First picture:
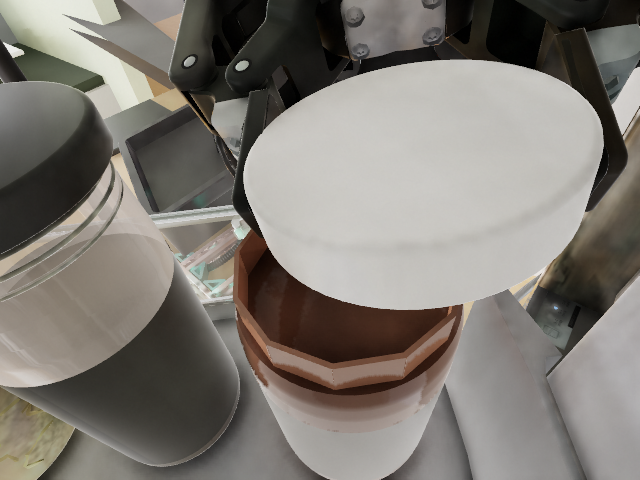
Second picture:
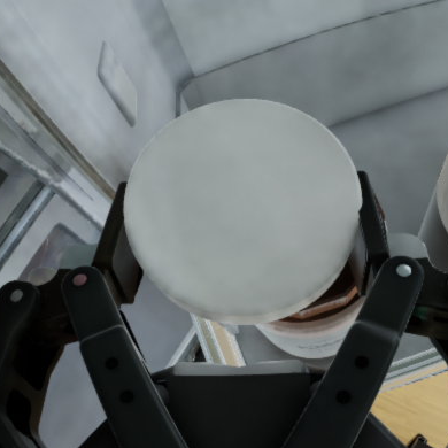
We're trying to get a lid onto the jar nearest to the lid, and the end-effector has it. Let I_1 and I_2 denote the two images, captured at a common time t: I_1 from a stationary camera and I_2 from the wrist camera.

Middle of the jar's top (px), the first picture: (344, 257)
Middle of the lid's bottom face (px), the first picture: (405, 185)
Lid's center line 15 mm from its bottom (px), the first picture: (400, 131)
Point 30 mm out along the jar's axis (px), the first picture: (341, 173)
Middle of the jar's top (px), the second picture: (296, 224)
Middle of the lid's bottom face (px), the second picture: (243, 214)
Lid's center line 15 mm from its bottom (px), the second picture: (241, 194)
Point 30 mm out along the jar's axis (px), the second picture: (286, 186)
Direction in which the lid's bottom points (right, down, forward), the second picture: [0.05, 0.50, 0.86]
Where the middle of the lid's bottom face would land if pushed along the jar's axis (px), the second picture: (256, 239)
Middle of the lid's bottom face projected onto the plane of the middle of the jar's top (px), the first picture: (398, 246)
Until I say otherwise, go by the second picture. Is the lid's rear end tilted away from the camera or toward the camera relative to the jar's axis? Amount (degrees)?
Toward, 4.5 deg
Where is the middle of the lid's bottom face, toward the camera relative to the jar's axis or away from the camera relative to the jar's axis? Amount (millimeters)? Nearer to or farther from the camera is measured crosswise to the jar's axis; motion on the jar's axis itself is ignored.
0 mm
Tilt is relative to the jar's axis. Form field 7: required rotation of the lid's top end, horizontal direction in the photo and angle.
Left, 8.1°
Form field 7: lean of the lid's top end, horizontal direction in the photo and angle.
Right, 8.1°
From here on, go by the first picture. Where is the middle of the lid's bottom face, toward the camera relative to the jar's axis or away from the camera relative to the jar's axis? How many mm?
Away, 5 mm
